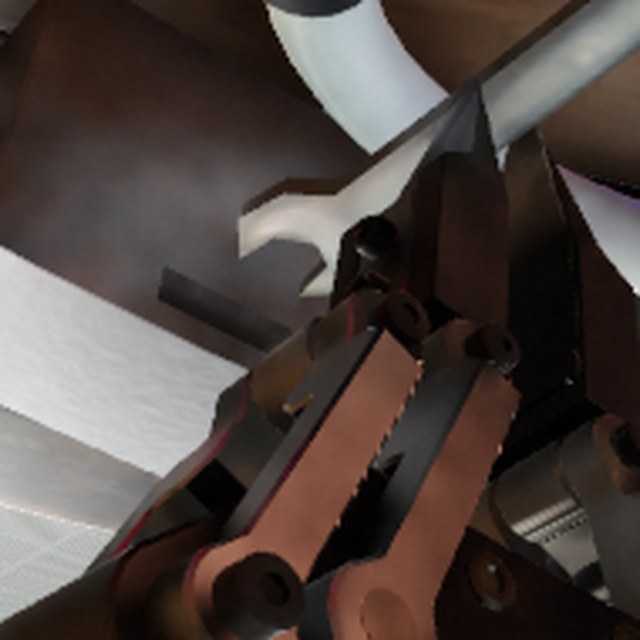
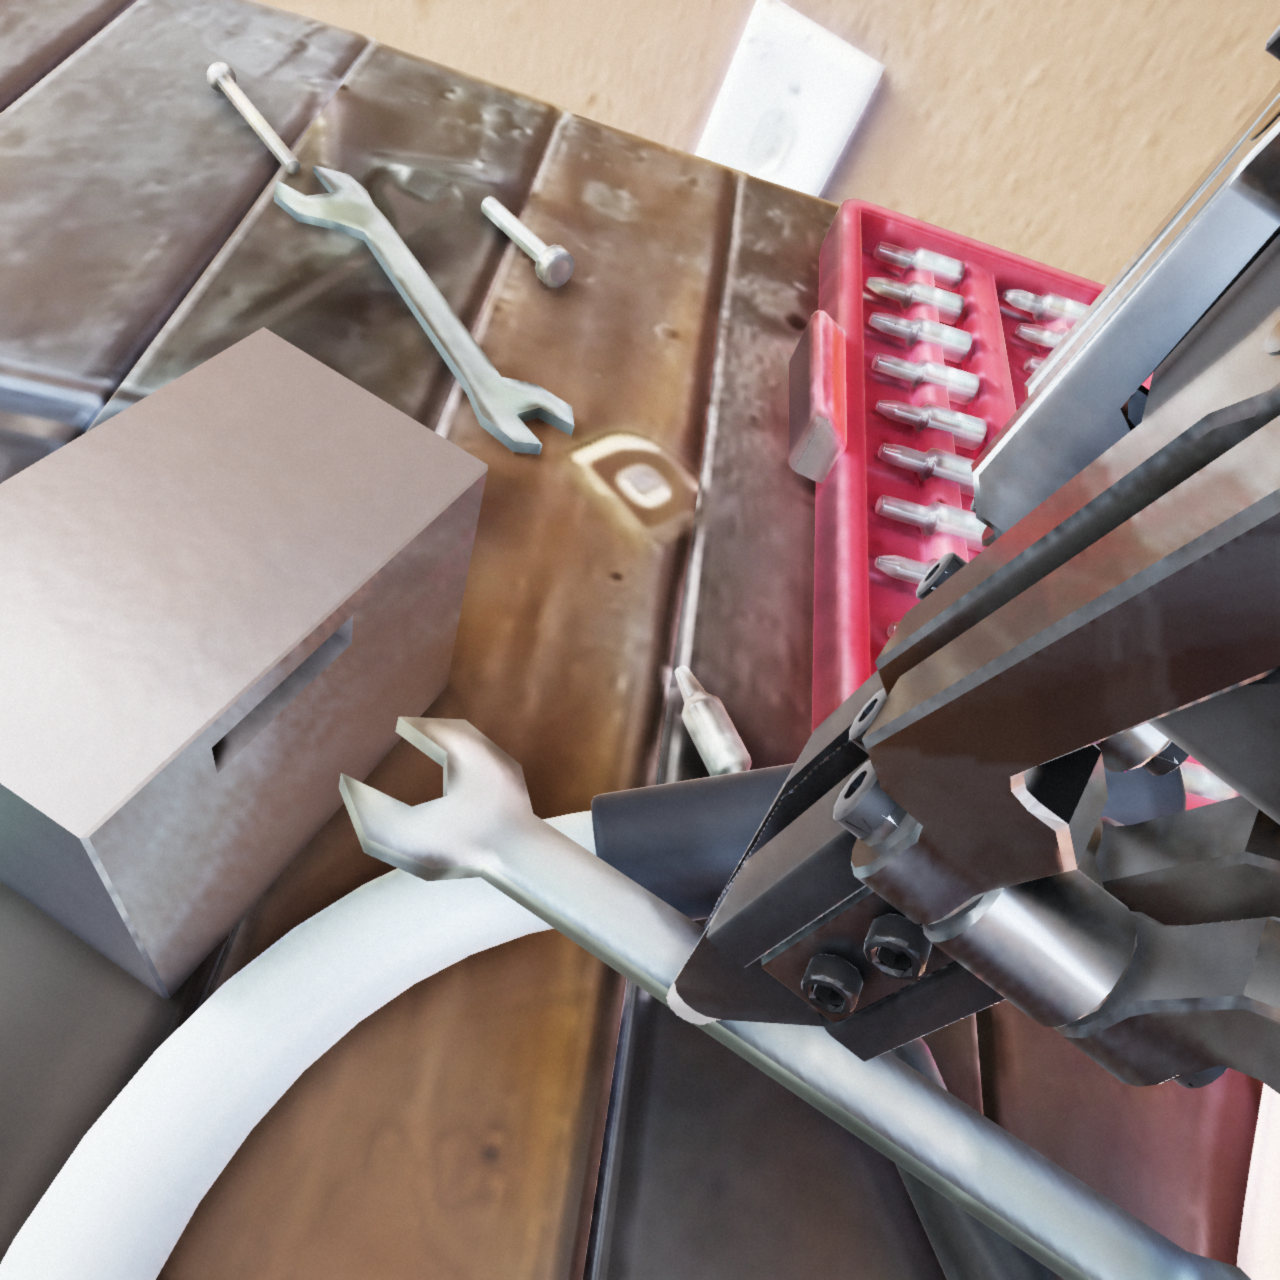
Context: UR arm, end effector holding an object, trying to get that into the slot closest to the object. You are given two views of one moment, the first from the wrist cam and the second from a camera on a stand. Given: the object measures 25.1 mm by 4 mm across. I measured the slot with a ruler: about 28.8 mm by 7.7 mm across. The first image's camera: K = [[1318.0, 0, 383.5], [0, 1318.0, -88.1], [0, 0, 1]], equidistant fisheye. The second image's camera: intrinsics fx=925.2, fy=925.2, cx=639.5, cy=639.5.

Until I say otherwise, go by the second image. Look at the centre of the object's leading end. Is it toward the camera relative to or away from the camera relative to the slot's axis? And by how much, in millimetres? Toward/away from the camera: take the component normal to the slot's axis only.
3 mm away
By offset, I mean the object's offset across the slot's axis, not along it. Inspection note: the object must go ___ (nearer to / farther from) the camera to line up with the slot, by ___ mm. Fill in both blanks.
Nearer to, 3 mm
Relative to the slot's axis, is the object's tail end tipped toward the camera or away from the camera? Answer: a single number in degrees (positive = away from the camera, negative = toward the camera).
-2
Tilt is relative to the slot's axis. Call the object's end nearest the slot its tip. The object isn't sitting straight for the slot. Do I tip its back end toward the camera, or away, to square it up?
Away
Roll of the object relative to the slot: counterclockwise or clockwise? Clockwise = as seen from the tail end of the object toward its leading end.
clockwise
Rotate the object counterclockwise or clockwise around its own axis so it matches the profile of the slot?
counterclockwise
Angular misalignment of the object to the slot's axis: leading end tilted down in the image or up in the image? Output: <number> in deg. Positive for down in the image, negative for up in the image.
-1
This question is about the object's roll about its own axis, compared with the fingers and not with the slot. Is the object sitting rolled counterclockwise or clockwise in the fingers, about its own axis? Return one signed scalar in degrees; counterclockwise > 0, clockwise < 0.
0
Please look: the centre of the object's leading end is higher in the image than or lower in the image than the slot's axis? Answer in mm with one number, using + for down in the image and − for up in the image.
1
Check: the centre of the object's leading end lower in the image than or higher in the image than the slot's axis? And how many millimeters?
1 mm lower
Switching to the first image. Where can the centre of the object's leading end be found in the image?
[270, 269]
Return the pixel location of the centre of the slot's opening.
[226, 315]
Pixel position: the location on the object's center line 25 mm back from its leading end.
[359, 207]
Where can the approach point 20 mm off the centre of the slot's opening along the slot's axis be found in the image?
[289, 268]
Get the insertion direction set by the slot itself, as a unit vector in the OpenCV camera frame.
[-0.62, 0.60, 0.50]
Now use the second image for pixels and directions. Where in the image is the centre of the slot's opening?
[288, 691]
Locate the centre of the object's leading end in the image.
[369, 749]
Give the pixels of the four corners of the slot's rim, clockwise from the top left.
[211, 747], [353, 614], [352, 643], [217, 773]
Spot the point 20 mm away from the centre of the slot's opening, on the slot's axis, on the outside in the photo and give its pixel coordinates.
[399, 764]
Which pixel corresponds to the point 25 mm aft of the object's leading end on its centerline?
[507, 845]
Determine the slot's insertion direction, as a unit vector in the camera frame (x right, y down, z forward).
[-0.84, -0.53, 0.10]
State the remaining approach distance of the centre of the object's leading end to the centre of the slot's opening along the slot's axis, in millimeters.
14 mm
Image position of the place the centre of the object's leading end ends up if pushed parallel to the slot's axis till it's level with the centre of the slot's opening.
[291, 697]
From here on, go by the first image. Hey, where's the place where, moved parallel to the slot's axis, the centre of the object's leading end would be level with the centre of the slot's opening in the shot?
[226, 302]
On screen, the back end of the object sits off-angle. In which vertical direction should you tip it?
Up
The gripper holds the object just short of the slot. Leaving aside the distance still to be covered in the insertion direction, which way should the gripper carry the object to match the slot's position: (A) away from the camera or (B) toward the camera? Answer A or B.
B
